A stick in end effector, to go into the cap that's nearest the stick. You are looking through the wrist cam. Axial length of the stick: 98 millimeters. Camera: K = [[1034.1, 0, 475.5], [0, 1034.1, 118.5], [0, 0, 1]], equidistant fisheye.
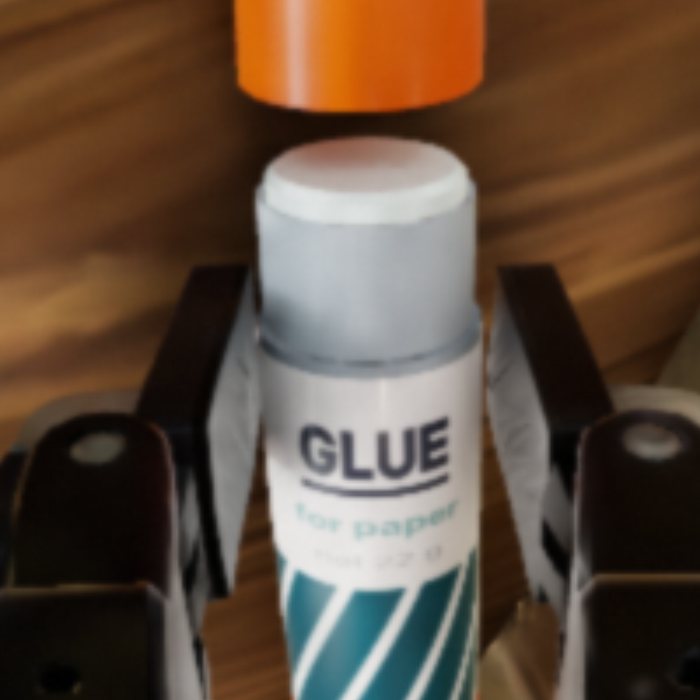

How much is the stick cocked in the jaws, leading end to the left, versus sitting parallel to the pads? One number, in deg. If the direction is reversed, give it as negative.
1
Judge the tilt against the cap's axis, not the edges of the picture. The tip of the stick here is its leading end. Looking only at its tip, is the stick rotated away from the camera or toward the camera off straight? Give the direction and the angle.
Away from the camera, 3°
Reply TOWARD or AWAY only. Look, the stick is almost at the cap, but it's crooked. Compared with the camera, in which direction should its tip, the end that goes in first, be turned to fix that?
TOWARD
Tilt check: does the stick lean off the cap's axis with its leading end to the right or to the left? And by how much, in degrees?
0 degrees
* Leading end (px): (365, 161)
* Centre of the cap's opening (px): (361, 76)
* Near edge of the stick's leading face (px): (366, 194)
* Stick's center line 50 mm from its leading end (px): (377, 530)
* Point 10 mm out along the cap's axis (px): (363, 161)
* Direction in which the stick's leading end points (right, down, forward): [0.01, -0.97, -0.25]
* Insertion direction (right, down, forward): [0.01, -0.95, -0.30]
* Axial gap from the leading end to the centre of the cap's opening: 9 mm
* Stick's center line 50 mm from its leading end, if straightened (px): (378, 518)
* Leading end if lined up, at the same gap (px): (362, 150)
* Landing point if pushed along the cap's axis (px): (363, 85)
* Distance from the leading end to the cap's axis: 4 mm
